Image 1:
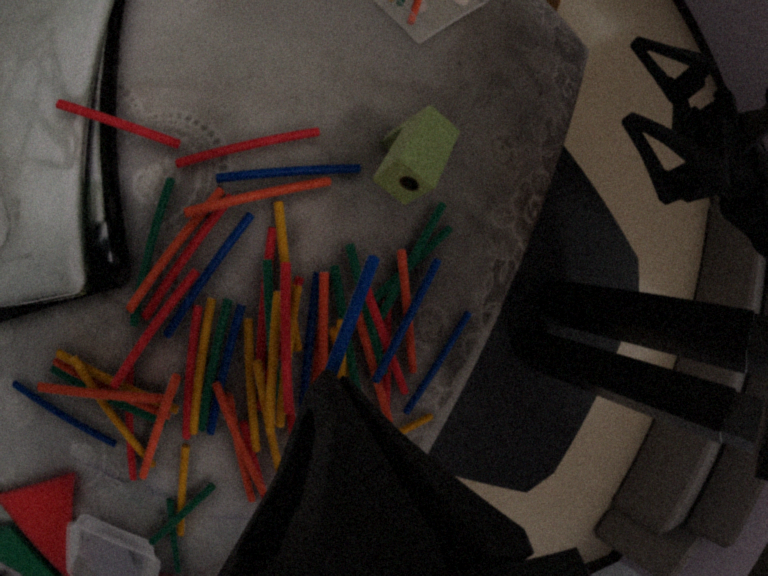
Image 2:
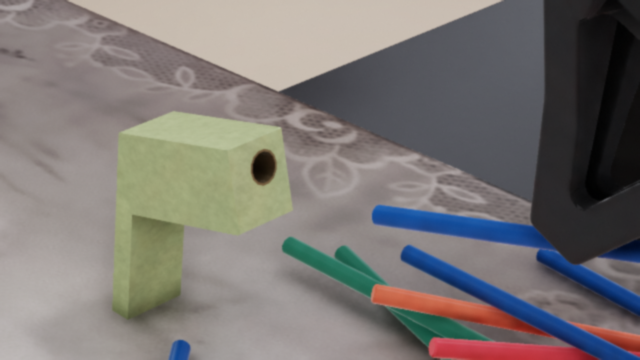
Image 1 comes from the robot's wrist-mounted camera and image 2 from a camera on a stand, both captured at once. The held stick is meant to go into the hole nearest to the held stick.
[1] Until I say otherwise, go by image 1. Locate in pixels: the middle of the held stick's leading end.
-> (374, 257)
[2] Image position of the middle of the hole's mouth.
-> (409, 183)
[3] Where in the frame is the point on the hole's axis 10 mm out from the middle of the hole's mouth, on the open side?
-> (400, 202)
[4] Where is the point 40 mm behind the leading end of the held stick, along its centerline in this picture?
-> (336, 357)
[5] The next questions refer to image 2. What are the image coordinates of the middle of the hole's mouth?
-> (263, 167)
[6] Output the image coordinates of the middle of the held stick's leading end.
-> (376, 214)
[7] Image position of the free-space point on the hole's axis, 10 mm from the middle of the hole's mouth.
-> (293, 172)
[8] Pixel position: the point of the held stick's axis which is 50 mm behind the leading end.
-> (561, 241)
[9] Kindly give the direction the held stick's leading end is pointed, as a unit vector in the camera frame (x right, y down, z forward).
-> [-0.78, -0.10, 0.62]
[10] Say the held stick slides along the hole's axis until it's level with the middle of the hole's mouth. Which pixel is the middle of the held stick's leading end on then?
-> (279, 197)
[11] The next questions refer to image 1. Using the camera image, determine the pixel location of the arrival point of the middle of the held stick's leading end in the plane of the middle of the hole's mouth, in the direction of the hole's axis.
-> (403, 196)
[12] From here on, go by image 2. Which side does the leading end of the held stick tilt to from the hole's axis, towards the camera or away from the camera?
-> Towards
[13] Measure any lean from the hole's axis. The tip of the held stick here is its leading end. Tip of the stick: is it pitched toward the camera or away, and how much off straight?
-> Toward, 5°
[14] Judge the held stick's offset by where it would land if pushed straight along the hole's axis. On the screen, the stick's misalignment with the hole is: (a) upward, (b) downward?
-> (b) downward
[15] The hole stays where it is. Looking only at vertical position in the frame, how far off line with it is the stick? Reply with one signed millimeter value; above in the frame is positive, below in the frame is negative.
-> -6.4 mm
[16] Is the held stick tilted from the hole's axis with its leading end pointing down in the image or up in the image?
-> Down
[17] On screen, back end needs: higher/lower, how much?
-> Lower, 2°
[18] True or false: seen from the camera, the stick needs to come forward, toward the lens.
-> True
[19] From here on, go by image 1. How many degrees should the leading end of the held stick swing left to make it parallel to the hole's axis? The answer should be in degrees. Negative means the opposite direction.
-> -5
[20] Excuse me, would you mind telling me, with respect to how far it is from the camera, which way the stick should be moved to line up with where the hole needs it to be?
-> Nearer the camera
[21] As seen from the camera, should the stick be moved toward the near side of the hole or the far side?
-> near
